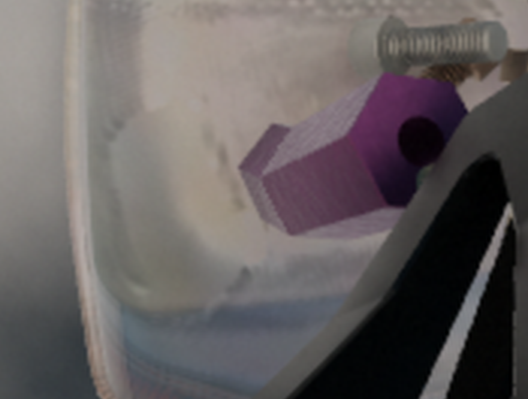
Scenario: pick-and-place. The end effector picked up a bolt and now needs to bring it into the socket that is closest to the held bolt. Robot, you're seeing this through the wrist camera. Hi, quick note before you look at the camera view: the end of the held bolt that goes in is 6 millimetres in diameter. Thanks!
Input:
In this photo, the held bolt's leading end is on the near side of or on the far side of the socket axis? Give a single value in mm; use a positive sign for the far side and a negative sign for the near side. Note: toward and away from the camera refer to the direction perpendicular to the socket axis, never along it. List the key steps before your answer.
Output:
Leading end at [429, 185], socket at [421, 141]
Gap along the axis ≈ 2.6 mm
Pushed straight in, it lands at [421, 188]
Its miss has a component of 18.3 px to the near side
Scale that way ≈ 5.65 px/mm
Offset = 18.3 / 5.65 = 3.2 mm
So: -3.2
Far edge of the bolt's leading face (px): [443, 179]
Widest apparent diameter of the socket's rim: 53 px
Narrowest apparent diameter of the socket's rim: 45 px
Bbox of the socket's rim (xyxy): [397, 115, 445, 167]
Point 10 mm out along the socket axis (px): [455, 127]
